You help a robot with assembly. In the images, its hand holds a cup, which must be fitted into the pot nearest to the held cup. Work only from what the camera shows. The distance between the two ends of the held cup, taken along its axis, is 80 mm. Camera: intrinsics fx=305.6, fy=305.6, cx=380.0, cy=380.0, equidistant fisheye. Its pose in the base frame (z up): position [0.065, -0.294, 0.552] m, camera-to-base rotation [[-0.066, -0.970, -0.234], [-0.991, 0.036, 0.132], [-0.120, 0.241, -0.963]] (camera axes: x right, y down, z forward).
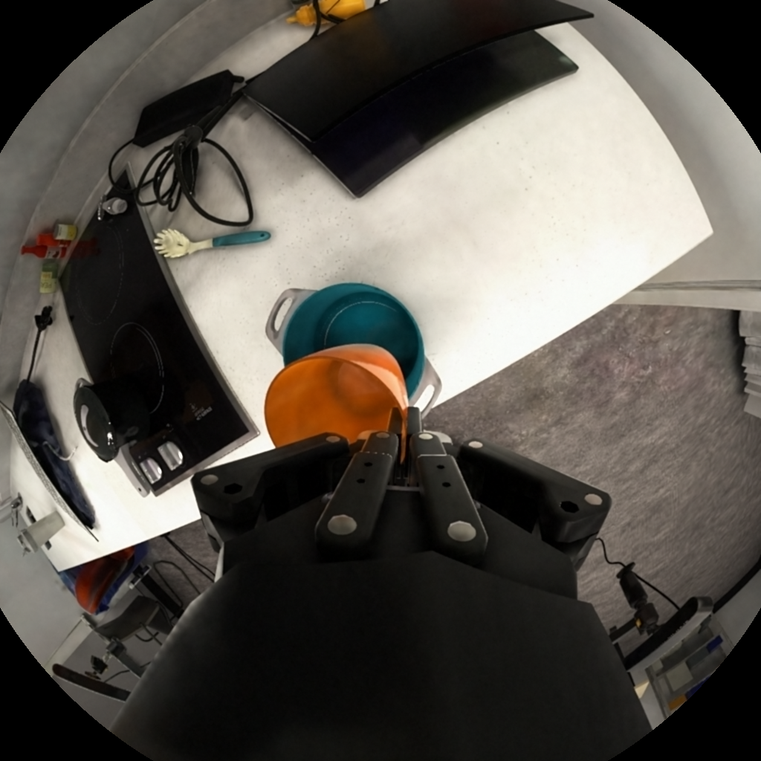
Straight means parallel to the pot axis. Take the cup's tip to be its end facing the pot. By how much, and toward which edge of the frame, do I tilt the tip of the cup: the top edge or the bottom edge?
7° toward the bottom edge
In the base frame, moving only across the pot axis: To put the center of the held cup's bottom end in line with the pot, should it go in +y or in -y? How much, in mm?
+y, 15.2 mm
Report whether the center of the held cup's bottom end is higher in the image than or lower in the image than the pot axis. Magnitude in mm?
lower, 12.2 mm
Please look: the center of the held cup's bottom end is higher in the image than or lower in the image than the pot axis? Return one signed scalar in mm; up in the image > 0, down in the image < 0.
-12.2
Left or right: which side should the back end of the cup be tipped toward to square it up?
Right
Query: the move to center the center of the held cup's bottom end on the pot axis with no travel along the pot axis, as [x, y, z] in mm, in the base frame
[13.3, 15.2, 0.0]
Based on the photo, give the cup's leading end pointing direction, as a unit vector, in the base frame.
[0.12, -0.10, -0.99]
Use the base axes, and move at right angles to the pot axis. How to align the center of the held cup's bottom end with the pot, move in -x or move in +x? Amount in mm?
+x, 13.3 mm
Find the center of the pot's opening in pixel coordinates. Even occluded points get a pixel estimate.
(349, 356)
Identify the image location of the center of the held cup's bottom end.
(368, 376)
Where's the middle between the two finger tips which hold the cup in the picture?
(405, 425)
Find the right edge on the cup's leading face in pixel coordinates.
(402, 378)
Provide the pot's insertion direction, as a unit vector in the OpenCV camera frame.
[0.12, -0.24, 0.96]
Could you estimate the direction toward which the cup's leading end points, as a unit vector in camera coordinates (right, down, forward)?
[0.21, -0.35, 0.91]
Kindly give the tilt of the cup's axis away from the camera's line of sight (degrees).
25°
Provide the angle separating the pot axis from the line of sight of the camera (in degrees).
16°
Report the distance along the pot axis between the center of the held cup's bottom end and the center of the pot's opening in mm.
Unclear at this size: roughly 4 to 29 mm. A closer look would help.
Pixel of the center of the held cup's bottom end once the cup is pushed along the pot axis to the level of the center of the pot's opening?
(370, 373)
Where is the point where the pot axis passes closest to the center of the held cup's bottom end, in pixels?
(346, 359)
